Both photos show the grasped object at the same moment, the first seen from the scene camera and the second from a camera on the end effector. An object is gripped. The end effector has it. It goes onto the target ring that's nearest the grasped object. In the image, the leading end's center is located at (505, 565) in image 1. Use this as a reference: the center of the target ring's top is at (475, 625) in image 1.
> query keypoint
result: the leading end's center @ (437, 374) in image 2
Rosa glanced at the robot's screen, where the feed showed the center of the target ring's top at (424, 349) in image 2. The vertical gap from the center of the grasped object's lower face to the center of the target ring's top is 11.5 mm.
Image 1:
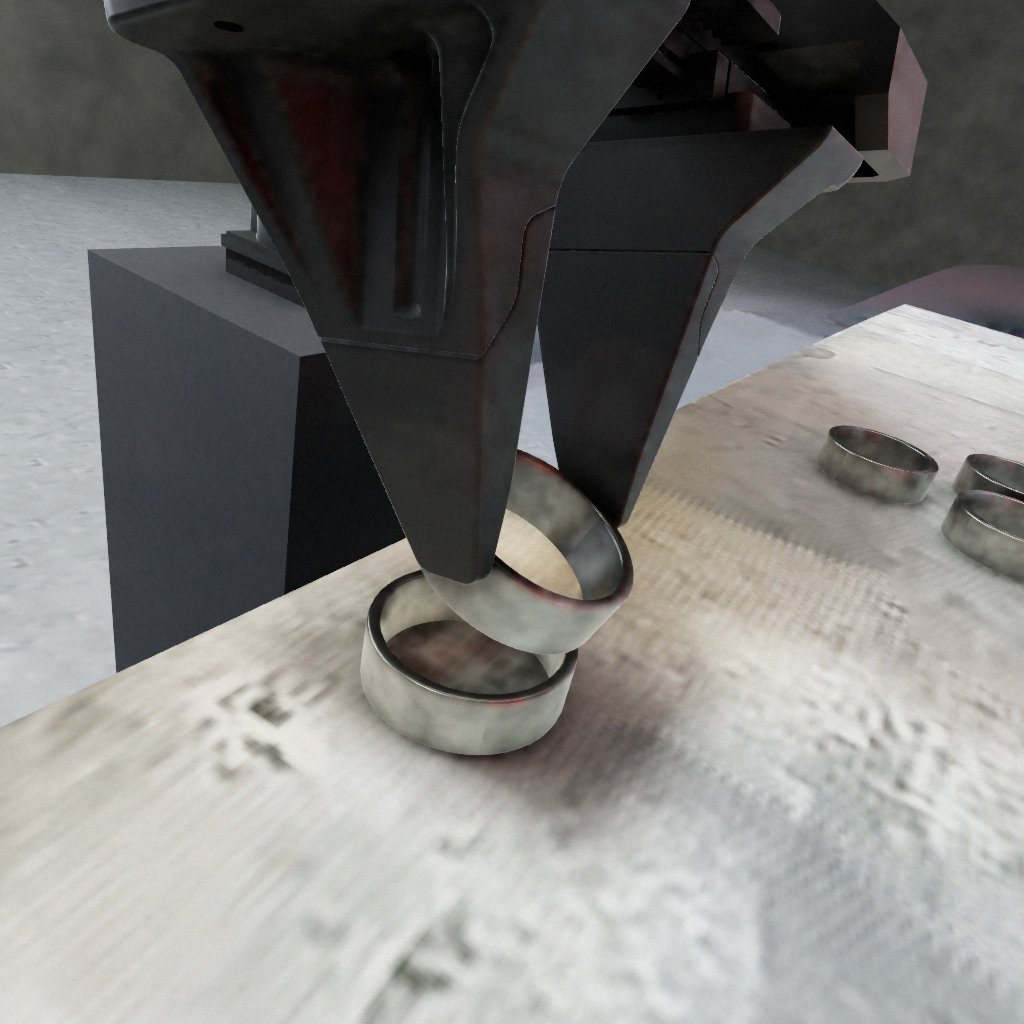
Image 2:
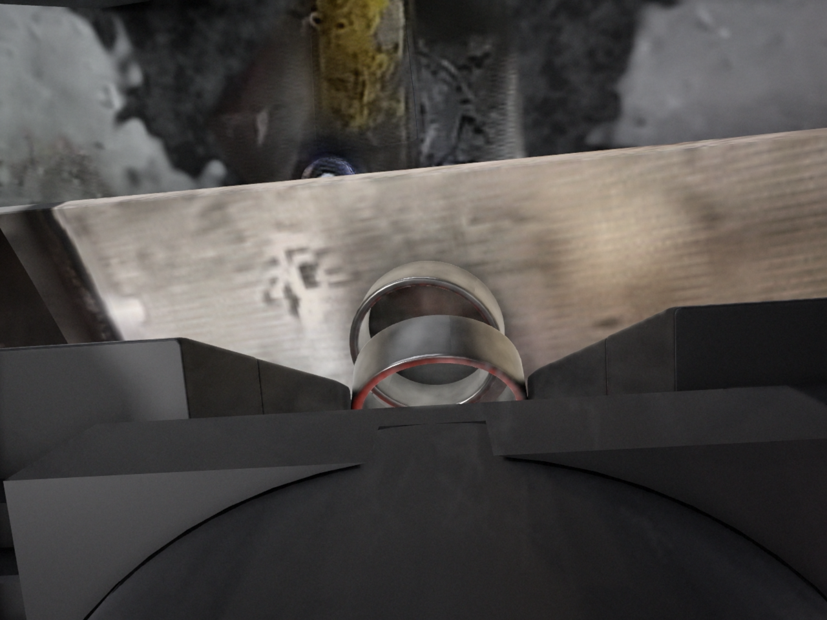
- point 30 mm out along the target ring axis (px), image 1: (508, 477)
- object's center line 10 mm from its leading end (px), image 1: (536, 527)
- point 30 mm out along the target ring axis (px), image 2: (404, 416)
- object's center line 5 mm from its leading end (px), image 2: (438, 391)
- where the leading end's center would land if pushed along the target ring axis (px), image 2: (443, 351)
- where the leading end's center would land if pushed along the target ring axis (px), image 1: (493, 617)
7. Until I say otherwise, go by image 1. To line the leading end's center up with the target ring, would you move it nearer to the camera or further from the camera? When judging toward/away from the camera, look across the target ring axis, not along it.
nearer
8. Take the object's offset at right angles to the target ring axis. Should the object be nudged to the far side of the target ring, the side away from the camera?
No
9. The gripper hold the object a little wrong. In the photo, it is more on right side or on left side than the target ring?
Right side
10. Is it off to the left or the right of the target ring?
right
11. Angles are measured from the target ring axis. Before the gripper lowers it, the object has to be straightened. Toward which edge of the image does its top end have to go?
Left
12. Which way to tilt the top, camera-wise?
Away from the camera.
